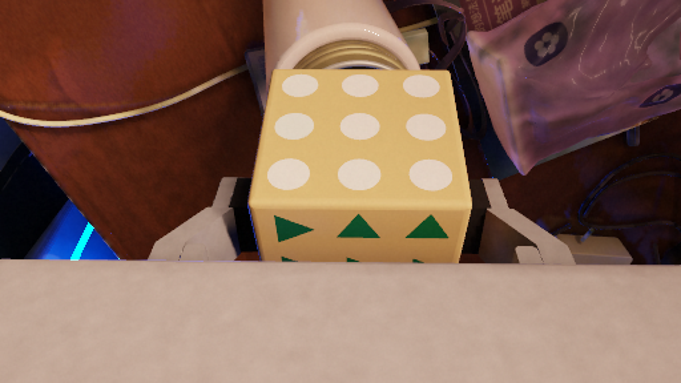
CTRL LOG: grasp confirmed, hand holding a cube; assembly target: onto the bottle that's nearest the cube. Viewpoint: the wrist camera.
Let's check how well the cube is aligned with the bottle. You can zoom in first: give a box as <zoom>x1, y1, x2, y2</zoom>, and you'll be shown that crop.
<zoom>240, 0, 610, 370</zoom>
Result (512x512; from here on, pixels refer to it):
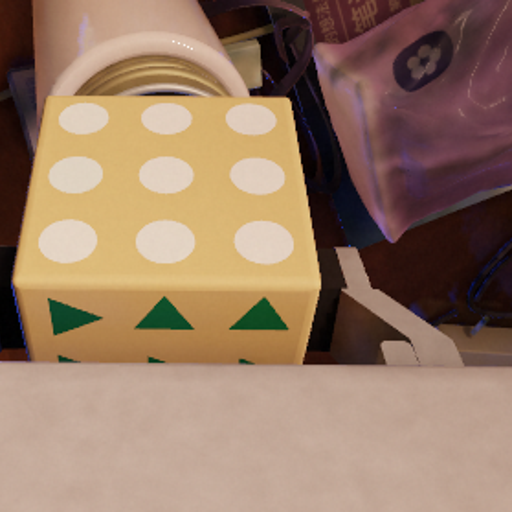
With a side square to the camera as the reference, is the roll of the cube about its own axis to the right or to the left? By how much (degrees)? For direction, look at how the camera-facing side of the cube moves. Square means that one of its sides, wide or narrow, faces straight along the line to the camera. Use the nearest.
Right, 0.2°
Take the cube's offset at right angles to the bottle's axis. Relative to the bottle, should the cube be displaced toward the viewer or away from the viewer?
Away from the viewer
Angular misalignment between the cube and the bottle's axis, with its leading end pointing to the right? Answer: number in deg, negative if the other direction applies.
11.8
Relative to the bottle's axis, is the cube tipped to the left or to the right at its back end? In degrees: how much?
Left, 11.8°
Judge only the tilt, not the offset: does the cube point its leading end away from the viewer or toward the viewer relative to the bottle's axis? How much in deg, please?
Toward, 9.1°
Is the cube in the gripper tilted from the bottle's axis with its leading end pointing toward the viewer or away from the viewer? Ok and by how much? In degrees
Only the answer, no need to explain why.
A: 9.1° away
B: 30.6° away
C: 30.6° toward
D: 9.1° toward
D
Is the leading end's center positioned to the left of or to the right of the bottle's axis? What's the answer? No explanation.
Right
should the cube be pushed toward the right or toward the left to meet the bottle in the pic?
toward the left
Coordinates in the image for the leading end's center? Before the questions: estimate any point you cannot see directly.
(165, 184)
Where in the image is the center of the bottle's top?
(159, 177)
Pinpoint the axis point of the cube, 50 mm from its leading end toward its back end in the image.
(164, 342)
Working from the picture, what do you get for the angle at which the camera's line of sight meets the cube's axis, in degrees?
42.6°
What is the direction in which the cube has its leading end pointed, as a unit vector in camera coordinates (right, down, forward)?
[0.03, -0.75, 0.66]
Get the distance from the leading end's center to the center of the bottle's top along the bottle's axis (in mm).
11.4 mm
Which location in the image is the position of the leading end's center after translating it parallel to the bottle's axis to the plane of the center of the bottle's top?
(159, 163)
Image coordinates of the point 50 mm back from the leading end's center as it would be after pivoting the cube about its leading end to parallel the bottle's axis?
(203, 307)
